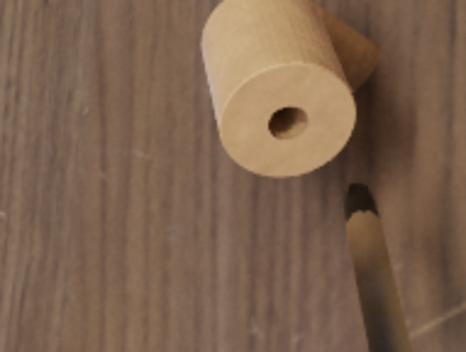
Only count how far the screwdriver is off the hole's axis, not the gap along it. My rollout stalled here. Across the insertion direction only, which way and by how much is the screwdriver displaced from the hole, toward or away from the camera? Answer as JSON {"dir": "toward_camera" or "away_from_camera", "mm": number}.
{"dir": "away_from_camera", "mm": 12}

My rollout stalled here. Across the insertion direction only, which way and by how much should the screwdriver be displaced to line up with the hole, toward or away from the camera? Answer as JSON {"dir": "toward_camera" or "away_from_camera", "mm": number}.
{"dir": "toward_camera", "mm": 12}

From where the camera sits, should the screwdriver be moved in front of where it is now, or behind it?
in front

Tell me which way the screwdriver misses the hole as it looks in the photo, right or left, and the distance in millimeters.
Right, 8 millimeters

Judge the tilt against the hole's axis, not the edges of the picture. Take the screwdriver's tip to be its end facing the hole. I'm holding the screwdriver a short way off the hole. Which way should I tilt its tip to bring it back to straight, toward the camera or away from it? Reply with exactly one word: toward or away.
toward

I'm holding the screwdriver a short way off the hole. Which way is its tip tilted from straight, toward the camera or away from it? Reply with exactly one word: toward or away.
away

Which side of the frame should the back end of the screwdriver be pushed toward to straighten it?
Right

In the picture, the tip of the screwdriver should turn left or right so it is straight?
left

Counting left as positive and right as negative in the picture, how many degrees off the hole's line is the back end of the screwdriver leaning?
5°
